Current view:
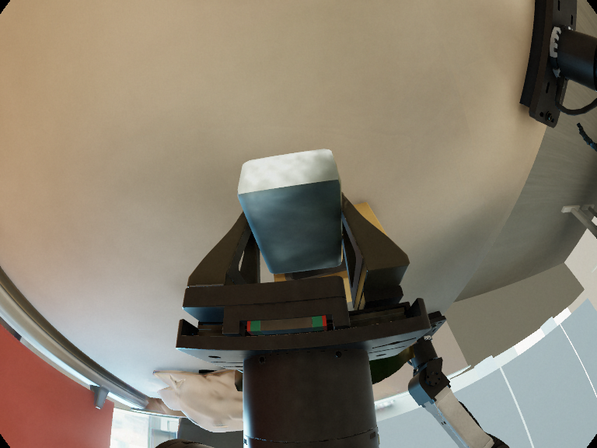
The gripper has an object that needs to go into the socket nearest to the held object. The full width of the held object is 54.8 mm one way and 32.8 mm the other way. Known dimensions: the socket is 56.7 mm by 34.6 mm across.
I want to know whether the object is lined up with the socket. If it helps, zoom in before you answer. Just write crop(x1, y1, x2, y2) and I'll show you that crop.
crop(180, 120, 400, 340)
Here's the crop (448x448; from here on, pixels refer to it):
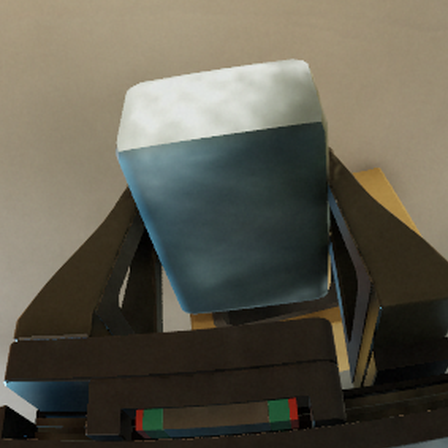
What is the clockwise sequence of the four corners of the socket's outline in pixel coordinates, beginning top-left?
(214, 266), (339, 237), (364, 294), (224, 328)
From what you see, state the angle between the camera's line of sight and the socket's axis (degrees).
41.8°
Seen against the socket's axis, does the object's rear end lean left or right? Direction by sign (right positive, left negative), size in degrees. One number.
1.1
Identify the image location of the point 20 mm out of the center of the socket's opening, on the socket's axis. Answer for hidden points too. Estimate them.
(280, 246)
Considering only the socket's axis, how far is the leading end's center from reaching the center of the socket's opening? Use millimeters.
17 mm
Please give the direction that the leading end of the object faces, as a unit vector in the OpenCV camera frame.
[0.14, 0.66, 0.74]
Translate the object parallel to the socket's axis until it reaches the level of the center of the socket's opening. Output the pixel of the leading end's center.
(259, 303)
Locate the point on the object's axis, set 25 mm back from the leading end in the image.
(244, 233)
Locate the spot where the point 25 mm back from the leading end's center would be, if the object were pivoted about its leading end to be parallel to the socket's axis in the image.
(241, 226)
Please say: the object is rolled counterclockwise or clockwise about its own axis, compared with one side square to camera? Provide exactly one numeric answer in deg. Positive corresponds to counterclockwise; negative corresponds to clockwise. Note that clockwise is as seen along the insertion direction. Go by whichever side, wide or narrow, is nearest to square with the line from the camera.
-5.6
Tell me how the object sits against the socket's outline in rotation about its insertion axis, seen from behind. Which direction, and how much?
Clockwise, 6.5 degrees
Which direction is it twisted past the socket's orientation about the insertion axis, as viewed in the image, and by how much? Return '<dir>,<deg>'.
clockwise,6.5
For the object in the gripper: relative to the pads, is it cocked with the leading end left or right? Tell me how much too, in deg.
right, 0.9°
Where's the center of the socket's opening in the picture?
(285, 280)
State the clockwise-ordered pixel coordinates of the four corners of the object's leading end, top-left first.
(185, 252), (316, 235), (328, 299), (185, 317)
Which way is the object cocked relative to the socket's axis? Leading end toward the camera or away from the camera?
away
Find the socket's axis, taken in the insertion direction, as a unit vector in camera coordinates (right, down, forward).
[0.17, 0.75, 0.64]
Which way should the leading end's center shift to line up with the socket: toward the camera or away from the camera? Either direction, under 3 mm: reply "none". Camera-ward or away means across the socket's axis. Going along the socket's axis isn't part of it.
away
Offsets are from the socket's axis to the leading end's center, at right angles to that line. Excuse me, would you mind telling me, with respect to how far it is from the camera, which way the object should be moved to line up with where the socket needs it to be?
Farther from the camera
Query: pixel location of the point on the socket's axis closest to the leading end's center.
(280, 251)
